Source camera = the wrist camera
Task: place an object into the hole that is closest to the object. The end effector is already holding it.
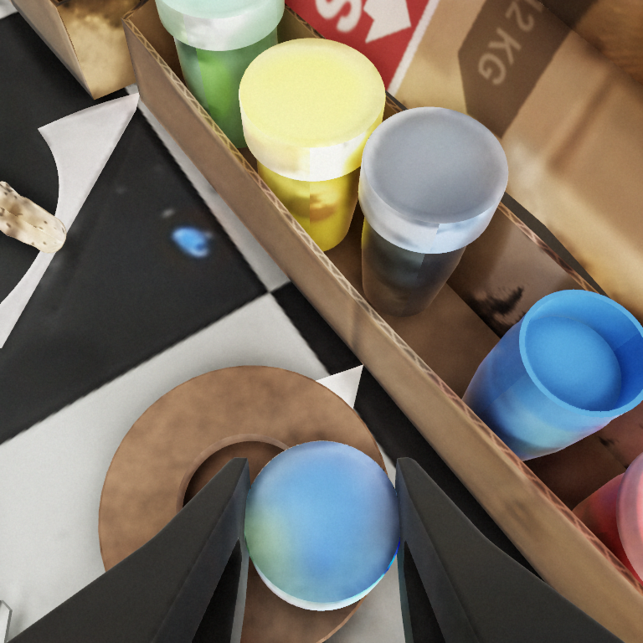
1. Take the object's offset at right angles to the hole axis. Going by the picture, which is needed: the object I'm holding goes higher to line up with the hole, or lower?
higher
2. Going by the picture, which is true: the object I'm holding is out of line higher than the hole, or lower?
lower
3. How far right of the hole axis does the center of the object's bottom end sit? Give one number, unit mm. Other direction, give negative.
15.6
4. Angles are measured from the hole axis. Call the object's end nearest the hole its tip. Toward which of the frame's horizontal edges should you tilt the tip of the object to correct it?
Toward the top edge
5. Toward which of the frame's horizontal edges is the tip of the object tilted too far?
Toward the bottom edge
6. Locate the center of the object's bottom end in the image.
[321, 530]
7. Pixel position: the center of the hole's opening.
[246, 502]
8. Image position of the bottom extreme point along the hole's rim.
[242, 577]
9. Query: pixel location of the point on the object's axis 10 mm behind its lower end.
[322, 518]
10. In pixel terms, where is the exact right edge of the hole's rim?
[315, 502]
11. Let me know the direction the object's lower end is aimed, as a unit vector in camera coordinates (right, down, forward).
[-0.03, 0.50, 0.87]
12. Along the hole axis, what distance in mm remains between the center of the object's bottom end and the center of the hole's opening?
Can't tell exactly when looking along the axis: probably 0 to 14 mm. A side view would help.
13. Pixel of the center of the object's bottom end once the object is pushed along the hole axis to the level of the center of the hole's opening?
[320, 533]
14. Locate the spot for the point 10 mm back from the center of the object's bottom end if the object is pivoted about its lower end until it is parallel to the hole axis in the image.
[322, 524]
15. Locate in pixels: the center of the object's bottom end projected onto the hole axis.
[242, 496]
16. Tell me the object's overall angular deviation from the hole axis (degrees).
6°
